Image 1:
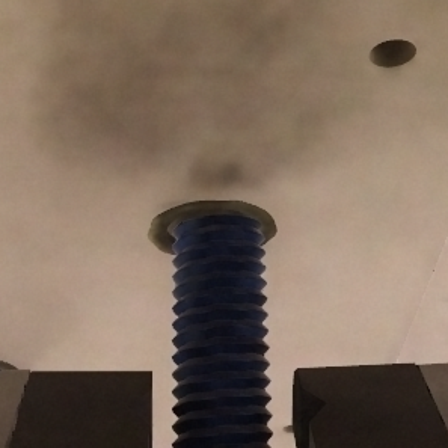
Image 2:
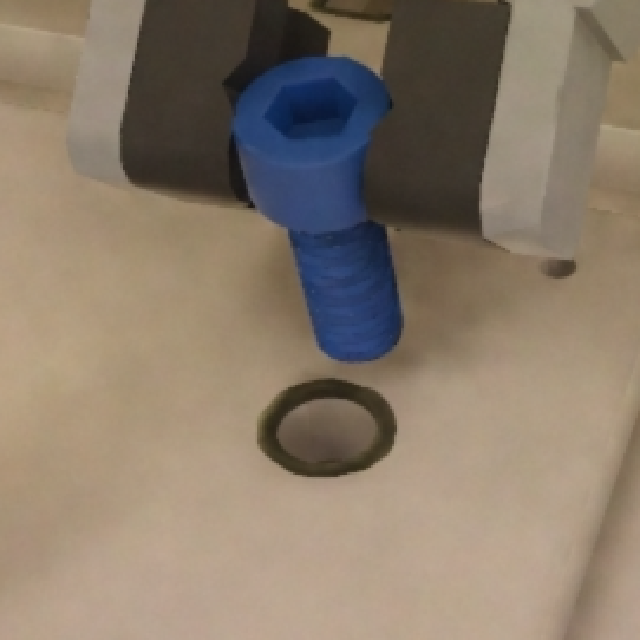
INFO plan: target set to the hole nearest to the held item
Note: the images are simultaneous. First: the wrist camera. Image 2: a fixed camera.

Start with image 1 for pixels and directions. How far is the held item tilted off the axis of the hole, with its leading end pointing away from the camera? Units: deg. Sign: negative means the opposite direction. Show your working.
If it were straight, the held item would be seen about 64° from end-on
It's seen about 75° from end-on
Its tail end leans 75 - 64 = 11° farther from the camera, so its leading end points closer to the camera
Answer: -11

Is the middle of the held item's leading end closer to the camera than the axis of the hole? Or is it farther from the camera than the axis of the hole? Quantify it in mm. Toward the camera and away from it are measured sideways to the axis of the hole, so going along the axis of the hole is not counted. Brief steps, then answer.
Image 1: leading end at (218, 227), hole at (212, 230)
Image 2: leading end at (360, 331), hole at (326, 427)
Let g be the gap along the axis, d the offset away from image 1's camera, and s the offset to the right in image 1
s ≈ 0.6 mm
In image 1 it looks -0.2 mm out along the axis: 0.9 g + 0.44 d = -0.2
In image 2 it looks 8.4 mm out along the axis: 0.72 g - 0.65 d - 0.25 s = 8.4
Solving: g = 4.0 mm, d = -8.7 mm
Answer: 8.7 mm closer

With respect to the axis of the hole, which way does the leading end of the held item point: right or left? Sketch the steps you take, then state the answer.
Leading end at (218, 227)
10 mm back along its center line: (221, 349)
If it were straight, that would be at (226, 342)
The difference has a component of 4.7 px left
At about 12.02 px/mm, that's 4.7 / 12.02 = 0.4 mm
Its tail end leans asin(0.4 / 10) = 2° that way, so its leading end points right
Answer: right
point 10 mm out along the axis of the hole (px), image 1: (218, 335)
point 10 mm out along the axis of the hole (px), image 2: (320, 342)
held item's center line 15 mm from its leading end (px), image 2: (336, 220)
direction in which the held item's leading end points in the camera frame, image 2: [0.09, 0.68, 0.72]
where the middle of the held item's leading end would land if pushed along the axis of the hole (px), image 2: (362, 364)
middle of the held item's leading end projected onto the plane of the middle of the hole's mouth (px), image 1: (215, 186)

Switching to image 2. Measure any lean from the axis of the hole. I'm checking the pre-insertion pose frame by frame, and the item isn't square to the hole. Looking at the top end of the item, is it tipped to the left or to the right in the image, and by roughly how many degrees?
To the left, about 6°
